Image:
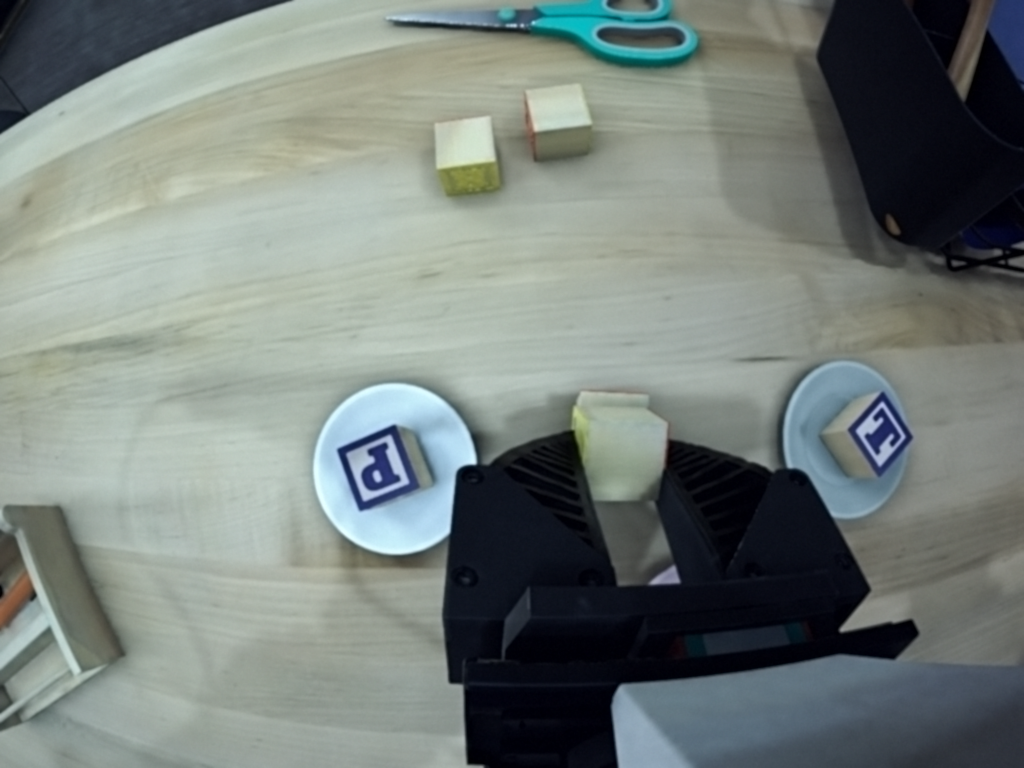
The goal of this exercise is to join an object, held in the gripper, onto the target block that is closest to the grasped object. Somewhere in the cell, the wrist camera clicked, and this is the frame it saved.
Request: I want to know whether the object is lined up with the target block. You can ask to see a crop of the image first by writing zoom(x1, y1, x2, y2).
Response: zoom(510, 330, 720, 540)
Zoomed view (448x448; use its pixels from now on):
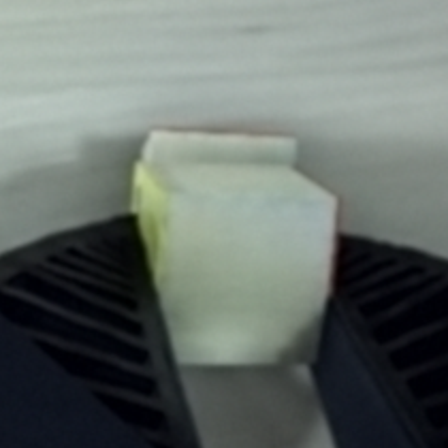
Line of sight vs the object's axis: 19 degrees
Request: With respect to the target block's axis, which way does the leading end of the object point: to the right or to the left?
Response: Left
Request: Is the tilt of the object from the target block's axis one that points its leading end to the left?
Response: Yes
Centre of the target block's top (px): (221, 206)
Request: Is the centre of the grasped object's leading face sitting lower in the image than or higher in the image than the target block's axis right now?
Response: Lower
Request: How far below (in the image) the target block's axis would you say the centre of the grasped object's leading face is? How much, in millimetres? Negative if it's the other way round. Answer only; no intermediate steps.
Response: 6.6
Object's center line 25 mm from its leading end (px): (241, 275)
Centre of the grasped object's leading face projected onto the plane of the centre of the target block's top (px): (205, 241)
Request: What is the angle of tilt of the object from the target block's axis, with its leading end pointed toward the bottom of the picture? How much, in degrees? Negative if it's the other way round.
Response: -17
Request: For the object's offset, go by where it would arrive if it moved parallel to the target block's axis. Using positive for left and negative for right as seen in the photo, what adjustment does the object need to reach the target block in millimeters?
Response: -3.2 mm
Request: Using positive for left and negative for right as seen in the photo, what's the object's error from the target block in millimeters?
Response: +3.2 mm
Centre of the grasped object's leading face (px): (209, 239)
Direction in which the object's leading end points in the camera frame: [-0.03, -0.14, 0.99]
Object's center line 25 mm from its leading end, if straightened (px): (227, 231)
